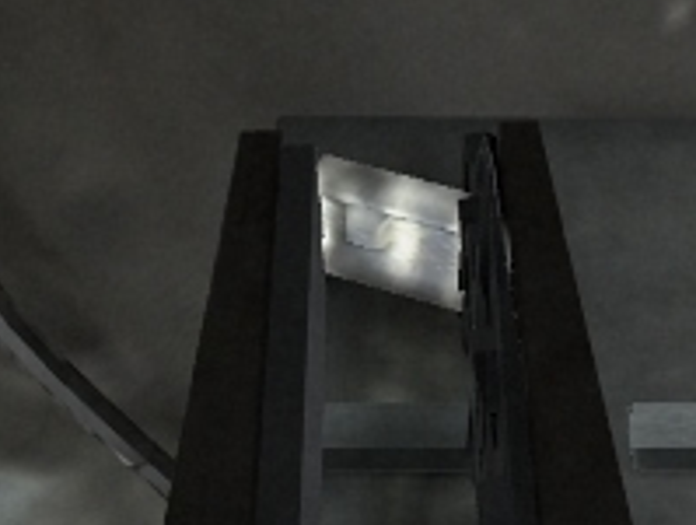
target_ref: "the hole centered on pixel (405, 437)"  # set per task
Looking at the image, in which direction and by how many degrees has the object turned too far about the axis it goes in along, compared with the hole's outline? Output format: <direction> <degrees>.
clockwise 21
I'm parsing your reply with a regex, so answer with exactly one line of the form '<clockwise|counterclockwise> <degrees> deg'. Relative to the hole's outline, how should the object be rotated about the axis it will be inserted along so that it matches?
counterclockwise 21 deg
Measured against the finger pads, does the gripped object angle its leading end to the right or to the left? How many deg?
0°
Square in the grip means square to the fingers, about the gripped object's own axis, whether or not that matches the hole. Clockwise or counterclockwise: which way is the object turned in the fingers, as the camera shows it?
clockwise
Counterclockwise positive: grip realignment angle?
+22°
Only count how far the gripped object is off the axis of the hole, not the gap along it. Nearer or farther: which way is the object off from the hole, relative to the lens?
Farther
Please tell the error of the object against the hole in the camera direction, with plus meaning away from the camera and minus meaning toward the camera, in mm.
+12 mm
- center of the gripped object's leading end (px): (399, 278)
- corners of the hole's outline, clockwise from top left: (308, 403), (502, 403), (505, 471), (304, 472)
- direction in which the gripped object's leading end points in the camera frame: [0.01, 0.72, 0.69]
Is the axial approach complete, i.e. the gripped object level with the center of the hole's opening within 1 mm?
no
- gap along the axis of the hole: 9 mm
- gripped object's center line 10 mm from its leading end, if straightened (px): (399, 210)
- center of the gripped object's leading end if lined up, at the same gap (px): (406, 380)
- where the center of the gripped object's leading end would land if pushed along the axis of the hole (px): (398, 336)
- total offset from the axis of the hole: 12 mm
